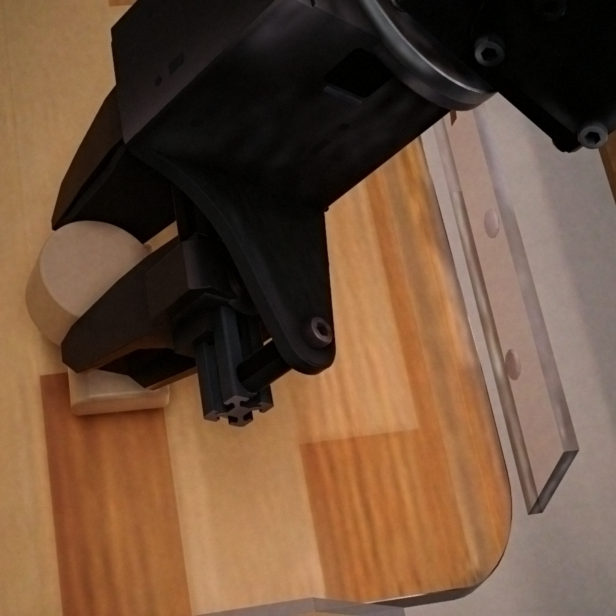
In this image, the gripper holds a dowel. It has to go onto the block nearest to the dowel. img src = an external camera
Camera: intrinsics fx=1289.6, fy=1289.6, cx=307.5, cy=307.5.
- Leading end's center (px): (83, 303)
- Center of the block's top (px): (115, 318)
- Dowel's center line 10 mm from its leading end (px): (94, 280)
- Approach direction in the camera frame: [-0.12, 0.43, 0.90]
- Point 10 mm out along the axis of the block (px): (115, 300)
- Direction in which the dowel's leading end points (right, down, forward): [-0.40, 0.50, 0.77]
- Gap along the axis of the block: 10.2 mm
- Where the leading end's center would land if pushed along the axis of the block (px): (84, 321)
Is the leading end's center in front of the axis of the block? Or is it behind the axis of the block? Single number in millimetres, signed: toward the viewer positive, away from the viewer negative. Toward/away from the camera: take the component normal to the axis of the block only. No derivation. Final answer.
0.4
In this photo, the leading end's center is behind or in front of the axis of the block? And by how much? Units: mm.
In front, 0.4 mm
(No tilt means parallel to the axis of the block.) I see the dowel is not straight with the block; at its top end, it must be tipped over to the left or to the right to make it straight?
It must be tipped to the left.
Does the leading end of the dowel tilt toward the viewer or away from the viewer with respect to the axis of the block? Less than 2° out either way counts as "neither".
Toward
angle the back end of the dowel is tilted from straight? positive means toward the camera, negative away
-5°
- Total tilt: 18°
